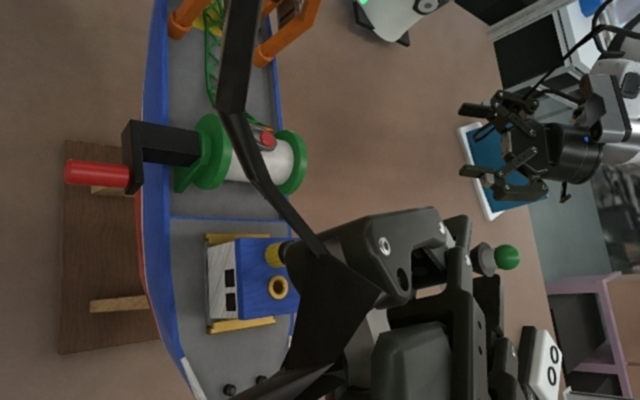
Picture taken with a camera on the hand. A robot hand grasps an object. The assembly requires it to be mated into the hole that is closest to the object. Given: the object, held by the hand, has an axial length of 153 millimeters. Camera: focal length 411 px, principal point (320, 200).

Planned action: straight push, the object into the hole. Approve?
No. Move the object 2 mm down in the image and 4 mm toward the camera. Then guide it straight in.
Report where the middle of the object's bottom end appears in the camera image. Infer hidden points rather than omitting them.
(292, 283)
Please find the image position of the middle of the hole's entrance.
(278, 287)
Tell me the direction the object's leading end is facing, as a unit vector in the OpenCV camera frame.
[-0.67, 0.22, 0.71]
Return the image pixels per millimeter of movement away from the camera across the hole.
1.2
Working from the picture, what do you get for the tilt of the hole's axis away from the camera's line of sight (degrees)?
37°
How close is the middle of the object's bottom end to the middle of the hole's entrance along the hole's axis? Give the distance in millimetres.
10 mm
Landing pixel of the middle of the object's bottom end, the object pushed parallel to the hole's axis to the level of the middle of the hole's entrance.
(283, 283)
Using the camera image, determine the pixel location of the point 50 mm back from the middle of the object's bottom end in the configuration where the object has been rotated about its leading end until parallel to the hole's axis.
(344, 277)
